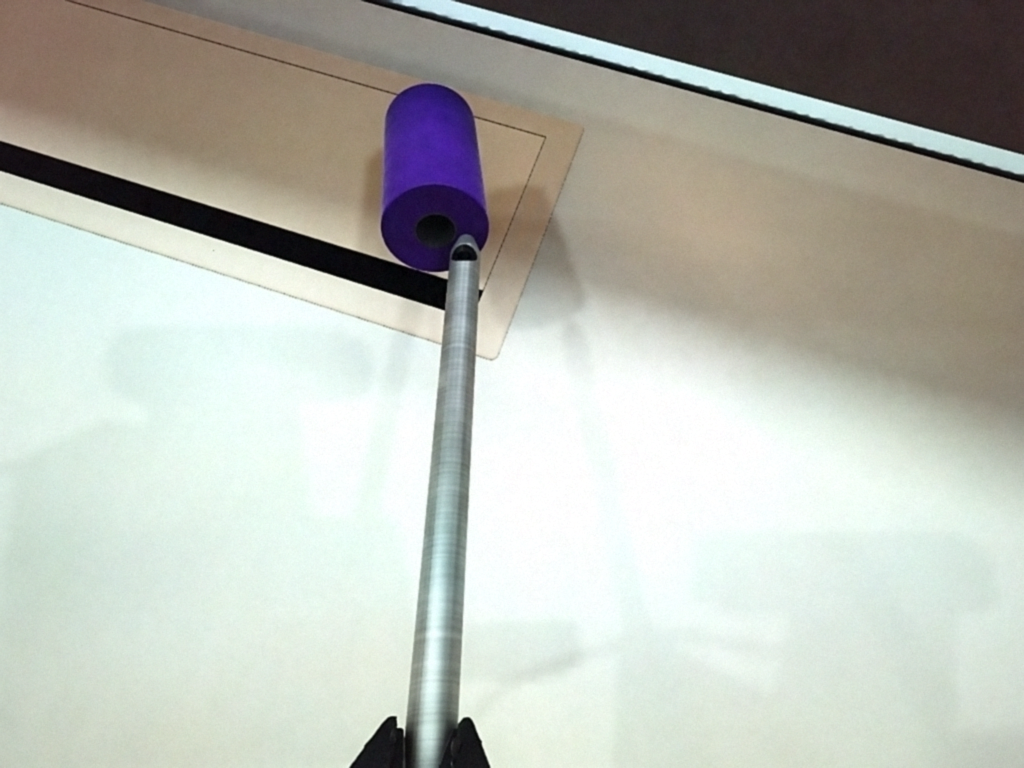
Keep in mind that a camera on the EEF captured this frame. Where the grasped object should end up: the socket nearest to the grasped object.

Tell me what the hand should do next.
Tilt the grasped object's back end 6° to the right, pivoting on its leading end. Move the grasped object 8.1 mm to the left. Then guide it straight in.

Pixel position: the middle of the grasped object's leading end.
[466, 240]

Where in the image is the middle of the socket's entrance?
[435, 230]

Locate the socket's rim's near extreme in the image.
[434, 214]

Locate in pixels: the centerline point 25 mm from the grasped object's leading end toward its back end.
[461, 304]

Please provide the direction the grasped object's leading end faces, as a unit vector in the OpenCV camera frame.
[0.00, -0.76, 0.65]

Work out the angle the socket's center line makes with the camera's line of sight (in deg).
36

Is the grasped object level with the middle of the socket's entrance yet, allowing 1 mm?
No

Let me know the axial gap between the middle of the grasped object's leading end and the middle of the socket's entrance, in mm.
5.4

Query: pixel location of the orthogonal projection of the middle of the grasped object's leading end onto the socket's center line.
[436, 243]

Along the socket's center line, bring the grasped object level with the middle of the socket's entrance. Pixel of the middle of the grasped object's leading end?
[465, 228]
